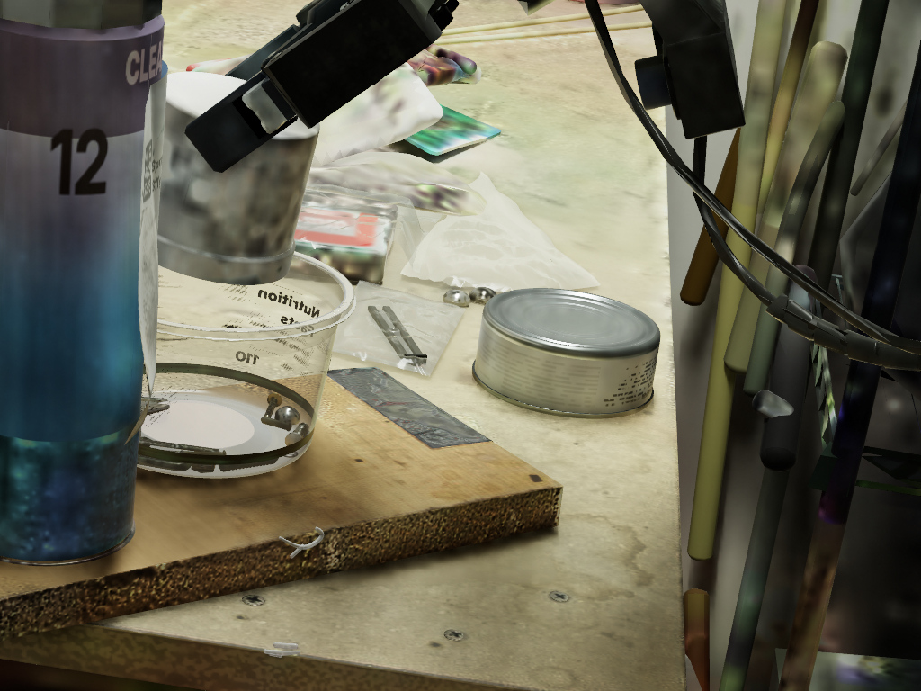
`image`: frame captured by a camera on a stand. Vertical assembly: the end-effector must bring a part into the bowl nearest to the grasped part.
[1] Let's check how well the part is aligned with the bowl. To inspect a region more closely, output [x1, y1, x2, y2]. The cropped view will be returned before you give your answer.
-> [0, 0, 560, 560]
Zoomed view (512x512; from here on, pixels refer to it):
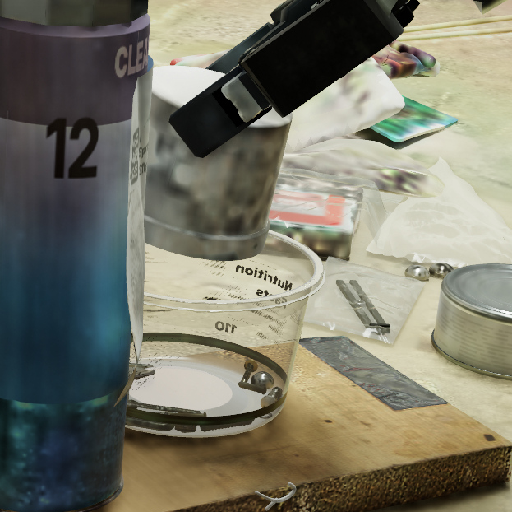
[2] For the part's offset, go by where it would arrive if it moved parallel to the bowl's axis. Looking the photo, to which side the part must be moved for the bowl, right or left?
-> Right
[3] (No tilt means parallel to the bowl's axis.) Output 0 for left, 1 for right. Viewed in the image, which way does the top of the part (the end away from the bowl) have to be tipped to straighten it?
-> 0
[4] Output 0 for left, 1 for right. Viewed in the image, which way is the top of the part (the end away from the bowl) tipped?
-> 1
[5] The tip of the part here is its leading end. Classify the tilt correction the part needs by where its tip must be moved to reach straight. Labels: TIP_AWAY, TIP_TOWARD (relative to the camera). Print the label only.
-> TIP_TOWARD
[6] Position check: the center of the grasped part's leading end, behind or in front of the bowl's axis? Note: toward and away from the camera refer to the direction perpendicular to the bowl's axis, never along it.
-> In front
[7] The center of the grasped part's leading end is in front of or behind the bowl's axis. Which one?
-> In front
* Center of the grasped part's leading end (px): [184, 223]
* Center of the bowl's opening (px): [190, 255]
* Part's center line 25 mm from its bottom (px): [198, 170]
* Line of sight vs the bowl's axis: 71°
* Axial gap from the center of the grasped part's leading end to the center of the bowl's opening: 17.5 mm
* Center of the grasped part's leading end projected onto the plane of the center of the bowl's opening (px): [180, 262]
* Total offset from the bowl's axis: 11.0 mm
